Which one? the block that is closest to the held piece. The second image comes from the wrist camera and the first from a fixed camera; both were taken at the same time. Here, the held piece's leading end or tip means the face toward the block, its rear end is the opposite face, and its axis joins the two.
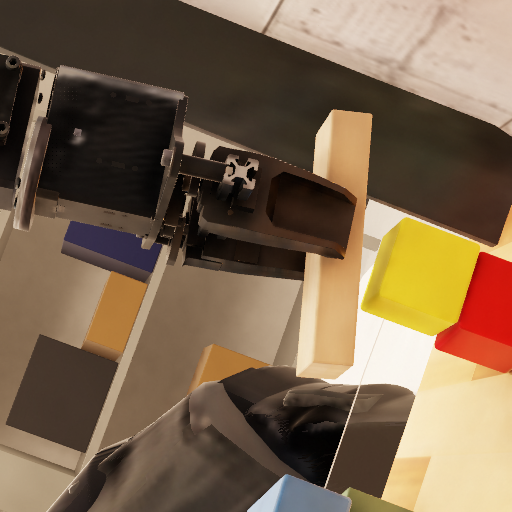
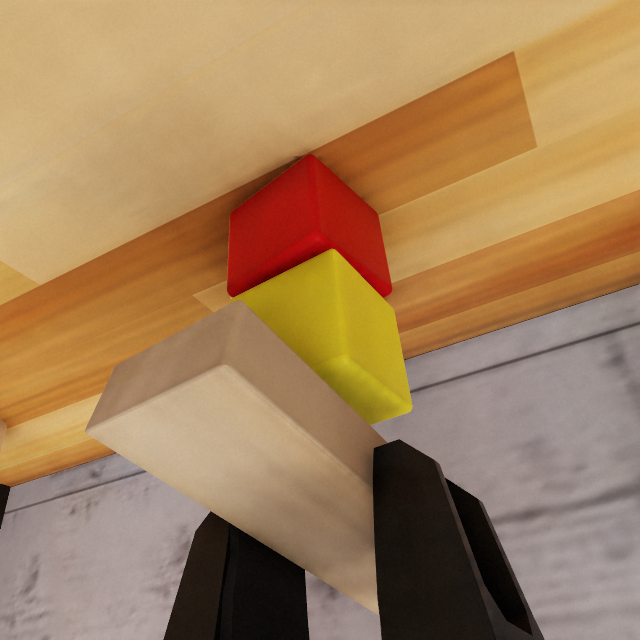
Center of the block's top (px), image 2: (324,410)

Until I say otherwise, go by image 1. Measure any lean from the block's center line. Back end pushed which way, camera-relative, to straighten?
Away from the camera.

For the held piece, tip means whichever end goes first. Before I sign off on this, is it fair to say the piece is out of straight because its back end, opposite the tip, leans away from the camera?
No
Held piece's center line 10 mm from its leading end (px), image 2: (326,508)
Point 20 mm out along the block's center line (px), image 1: (327,243)
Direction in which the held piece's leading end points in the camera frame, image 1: [0.98, 0.13, 0.14]

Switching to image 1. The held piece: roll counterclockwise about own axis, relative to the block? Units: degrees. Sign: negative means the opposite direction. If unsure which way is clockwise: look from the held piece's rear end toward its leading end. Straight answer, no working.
1
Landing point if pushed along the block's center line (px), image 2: (324,414)
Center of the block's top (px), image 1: (380,263)
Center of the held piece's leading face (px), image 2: (328,463)
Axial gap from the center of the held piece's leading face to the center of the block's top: 1.1 cm
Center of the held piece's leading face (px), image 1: (354,247)

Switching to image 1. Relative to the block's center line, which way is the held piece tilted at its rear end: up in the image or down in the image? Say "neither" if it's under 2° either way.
Down

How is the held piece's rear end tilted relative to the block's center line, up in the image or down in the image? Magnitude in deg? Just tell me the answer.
13° down
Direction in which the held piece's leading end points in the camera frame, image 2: [0.04, -0.69, 0.73]
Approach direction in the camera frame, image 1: [0.93, 0.35, 0.09]
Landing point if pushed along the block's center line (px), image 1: (383,258)
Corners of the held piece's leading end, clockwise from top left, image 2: (112,364), (241,295), (483,533), (378,559)
